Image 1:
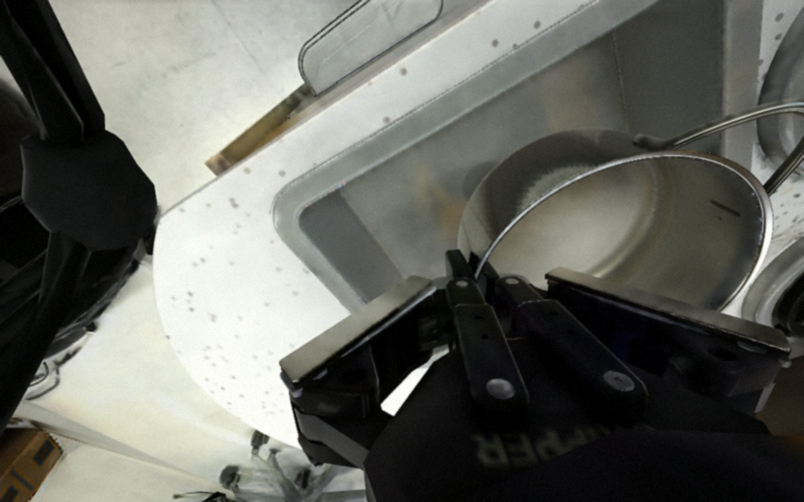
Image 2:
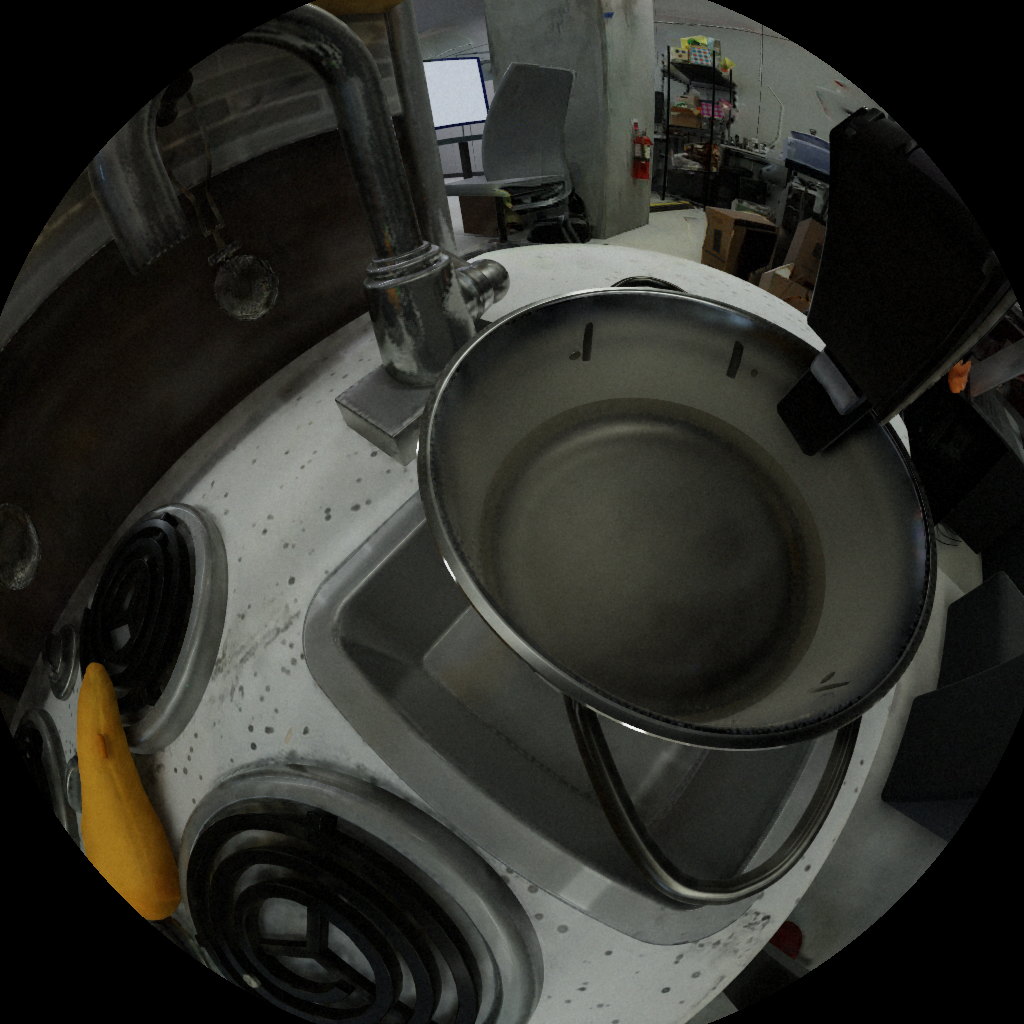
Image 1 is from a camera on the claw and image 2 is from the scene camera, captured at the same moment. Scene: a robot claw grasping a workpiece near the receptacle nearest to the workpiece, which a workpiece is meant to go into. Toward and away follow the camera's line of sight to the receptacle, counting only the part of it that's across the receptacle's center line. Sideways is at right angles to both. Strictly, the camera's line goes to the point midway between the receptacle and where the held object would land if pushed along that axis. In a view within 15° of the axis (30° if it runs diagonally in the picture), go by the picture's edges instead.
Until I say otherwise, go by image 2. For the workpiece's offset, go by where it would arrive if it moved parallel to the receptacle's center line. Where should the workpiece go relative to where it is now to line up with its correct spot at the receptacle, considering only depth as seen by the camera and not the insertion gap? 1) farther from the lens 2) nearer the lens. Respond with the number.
1
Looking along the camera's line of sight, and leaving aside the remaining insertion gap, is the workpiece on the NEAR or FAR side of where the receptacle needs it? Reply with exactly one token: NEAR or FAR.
NEAR
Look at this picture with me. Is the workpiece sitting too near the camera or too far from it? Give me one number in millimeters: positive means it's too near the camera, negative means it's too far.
+18.3 mm
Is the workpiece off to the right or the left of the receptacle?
It's off to the left.
